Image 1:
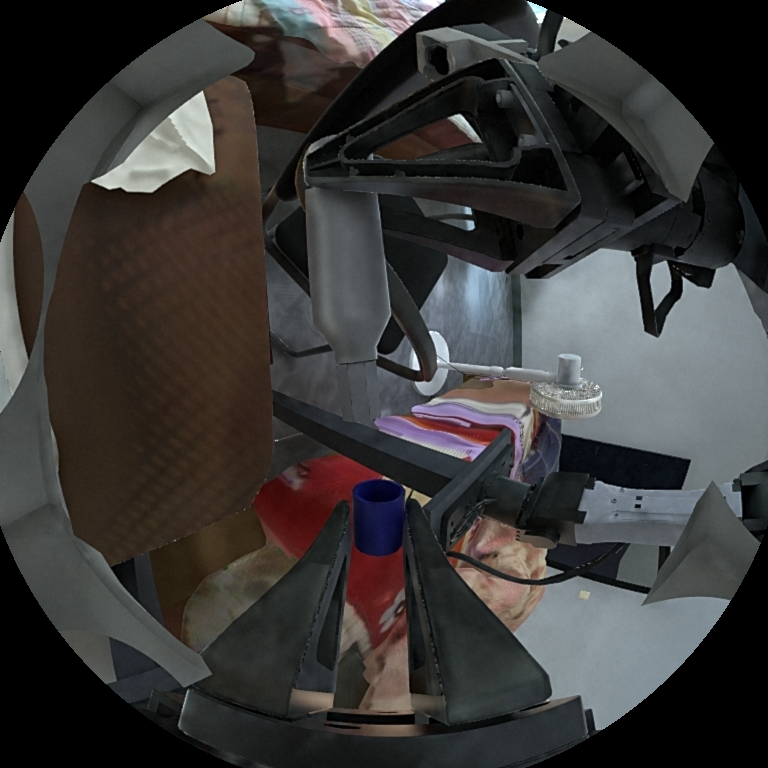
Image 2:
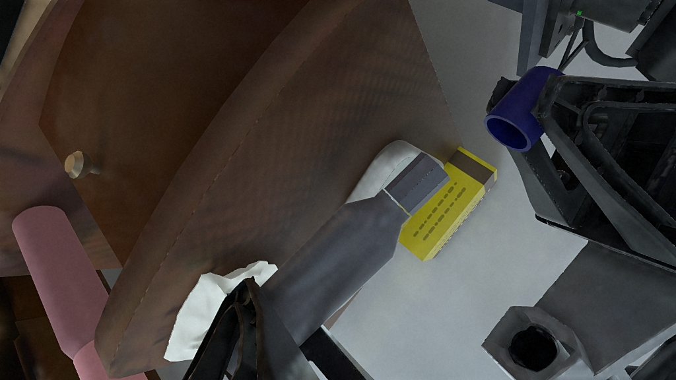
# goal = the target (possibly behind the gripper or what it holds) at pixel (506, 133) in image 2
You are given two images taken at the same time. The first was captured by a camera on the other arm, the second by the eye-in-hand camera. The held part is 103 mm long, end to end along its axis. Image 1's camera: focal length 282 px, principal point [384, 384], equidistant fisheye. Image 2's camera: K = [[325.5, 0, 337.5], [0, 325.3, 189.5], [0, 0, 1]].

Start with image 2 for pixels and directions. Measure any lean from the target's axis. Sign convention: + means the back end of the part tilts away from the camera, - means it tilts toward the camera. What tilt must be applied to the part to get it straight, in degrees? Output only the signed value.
-6.0
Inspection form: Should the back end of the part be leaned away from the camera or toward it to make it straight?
The back end should be leaned 6.0° toward the camera.
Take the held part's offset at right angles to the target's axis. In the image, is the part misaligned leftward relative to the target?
Yes
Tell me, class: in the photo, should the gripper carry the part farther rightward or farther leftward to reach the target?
It should carry it farther rightward.
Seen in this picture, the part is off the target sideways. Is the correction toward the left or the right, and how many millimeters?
Toward the right, 10.2 mm
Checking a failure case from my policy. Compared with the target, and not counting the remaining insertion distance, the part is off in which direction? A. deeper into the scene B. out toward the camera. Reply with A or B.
A
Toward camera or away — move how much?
0.9 mm toward the camera.
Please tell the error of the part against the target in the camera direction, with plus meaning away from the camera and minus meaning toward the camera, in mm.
+0.9 mm
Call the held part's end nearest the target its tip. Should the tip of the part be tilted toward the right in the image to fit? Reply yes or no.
no
